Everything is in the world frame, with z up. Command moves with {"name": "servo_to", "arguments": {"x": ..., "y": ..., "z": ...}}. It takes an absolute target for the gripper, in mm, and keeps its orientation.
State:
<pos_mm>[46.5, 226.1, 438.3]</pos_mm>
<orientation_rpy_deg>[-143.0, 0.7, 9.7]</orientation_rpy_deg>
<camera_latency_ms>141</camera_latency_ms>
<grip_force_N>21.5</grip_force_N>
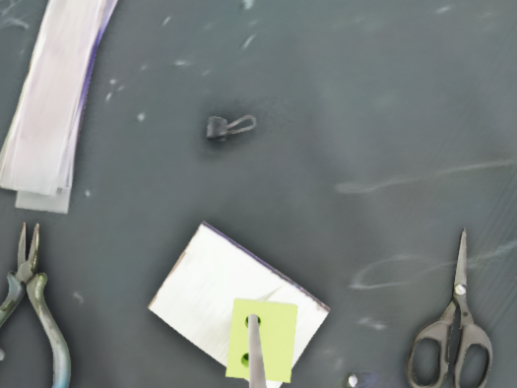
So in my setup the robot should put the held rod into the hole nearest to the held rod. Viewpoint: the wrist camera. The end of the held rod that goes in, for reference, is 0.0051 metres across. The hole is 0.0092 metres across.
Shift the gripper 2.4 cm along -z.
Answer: {"name": "servo_to", "arguments": {"x": 46.5, "y": 226.1, "z": 414.3}}
